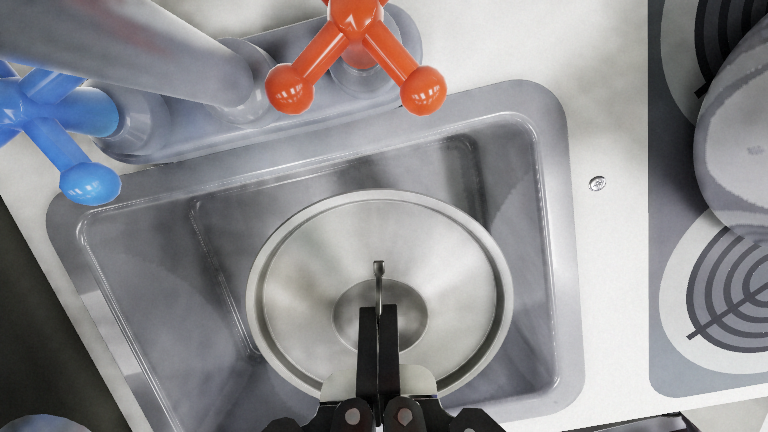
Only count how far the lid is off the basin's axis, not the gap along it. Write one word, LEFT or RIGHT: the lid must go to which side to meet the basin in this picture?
LEFT
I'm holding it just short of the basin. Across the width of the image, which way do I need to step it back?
To the left.
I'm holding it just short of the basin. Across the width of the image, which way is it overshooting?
To the right.
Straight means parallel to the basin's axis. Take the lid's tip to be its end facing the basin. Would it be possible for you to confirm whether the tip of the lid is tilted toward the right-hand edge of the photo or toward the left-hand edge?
It is tilted toward the left-hand edge.
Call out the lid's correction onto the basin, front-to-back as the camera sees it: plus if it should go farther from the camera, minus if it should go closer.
+14.8 mm
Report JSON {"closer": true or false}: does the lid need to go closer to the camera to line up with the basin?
{"closer": false}
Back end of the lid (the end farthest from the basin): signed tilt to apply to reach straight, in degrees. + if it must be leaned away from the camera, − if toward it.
-6°
